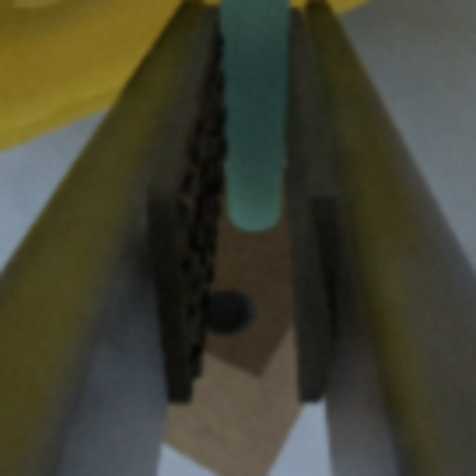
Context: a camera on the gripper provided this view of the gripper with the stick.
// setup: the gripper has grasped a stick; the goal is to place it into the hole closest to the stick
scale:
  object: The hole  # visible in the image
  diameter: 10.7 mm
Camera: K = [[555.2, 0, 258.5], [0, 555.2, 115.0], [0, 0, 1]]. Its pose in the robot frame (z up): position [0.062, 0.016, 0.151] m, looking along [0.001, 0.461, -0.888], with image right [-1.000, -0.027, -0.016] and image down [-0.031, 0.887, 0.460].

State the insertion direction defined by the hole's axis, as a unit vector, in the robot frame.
[-0.01, 1.00, 0.00]

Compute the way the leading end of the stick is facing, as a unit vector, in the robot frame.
[-0.02, 1.00, -0.04]

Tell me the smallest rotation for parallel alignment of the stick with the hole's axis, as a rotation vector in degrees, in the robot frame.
[2, 0, -1]

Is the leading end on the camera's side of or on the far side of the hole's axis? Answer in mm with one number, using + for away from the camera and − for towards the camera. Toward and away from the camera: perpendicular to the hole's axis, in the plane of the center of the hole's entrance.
-7.7

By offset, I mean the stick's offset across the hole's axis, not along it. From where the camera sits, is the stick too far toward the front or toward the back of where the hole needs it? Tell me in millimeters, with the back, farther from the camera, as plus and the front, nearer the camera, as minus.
-7.7 mm

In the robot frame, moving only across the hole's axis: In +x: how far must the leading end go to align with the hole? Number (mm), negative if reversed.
6.2

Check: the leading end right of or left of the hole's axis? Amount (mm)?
right, 5.8 mm

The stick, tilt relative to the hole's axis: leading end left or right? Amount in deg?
right, 0.7°
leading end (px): (254, 215)
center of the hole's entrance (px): (224, 311)
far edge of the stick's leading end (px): (253, 198)
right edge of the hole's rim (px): (249, 311)
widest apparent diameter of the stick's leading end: 52 px
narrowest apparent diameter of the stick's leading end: 34 px
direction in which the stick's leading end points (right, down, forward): [0.00, 0.87, 0.49]
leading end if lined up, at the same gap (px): (222, 190)
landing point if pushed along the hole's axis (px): (253, 340)
